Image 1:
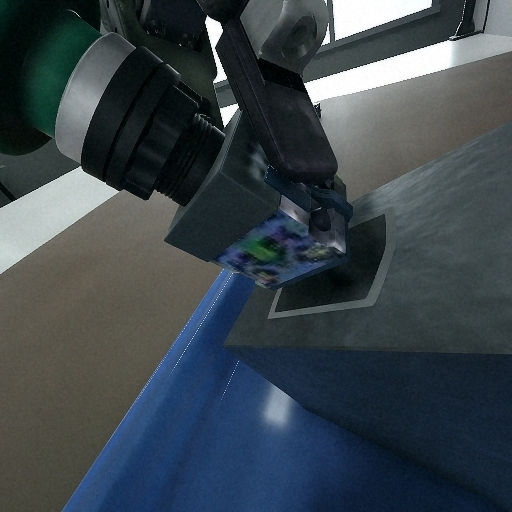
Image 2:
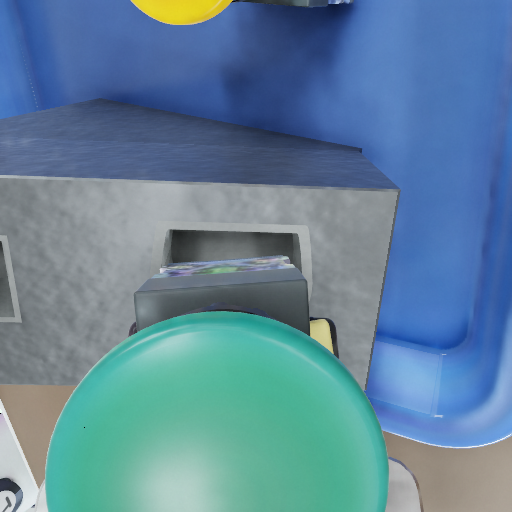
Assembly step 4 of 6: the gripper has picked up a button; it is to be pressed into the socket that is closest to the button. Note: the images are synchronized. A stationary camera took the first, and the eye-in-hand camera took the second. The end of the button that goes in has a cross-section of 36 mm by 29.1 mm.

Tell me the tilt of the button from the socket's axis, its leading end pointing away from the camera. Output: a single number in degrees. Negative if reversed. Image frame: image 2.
16

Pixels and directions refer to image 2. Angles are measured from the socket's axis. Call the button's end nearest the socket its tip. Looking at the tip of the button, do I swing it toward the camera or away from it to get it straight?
Toward
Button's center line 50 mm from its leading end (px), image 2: (225, 388)

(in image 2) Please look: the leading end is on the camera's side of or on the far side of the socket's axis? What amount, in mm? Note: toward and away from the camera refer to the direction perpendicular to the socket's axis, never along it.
Far side, 2.0 mm

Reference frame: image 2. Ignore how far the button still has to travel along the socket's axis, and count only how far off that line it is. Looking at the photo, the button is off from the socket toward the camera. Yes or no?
No
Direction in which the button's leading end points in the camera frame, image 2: [-0.04, -0.14, 0.99]

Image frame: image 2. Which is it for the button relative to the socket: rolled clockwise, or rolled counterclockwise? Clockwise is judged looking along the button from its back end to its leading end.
Counterclockwise

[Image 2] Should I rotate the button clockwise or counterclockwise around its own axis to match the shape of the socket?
Clockwise
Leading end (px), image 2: (229, 311)
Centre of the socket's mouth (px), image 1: (326, 265)
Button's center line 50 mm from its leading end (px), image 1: (160, 143)
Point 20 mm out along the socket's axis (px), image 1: (286, 224)
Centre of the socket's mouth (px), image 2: (231, 286)
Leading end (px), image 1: (308, 240)
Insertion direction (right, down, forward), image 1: [0.70, 0.65, 0.29]

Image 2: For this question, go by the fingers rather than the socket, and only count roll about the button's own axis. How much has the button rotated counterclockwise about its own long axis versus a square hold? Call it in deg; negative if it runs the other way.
4
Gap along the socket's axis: 10.5 mm
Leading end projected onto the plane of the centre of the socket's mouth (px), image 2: (230, 292)
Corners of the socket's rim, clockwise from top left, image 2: (157, 228), (307, 233), (297, 337), (161, 334)
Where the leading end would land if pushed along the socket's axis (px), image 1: (328, 261)

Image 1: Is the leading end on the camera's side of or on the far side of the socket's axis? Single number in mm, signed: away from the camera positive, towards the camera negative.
1.3

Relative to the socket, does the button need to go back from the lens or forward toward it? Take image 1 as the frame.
Forward toward the lens, 1.3 mm.

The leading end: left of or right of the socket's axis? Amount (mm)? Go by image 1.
Right, 1.5 mm

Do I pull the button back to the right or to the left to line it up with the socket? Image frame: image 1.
left
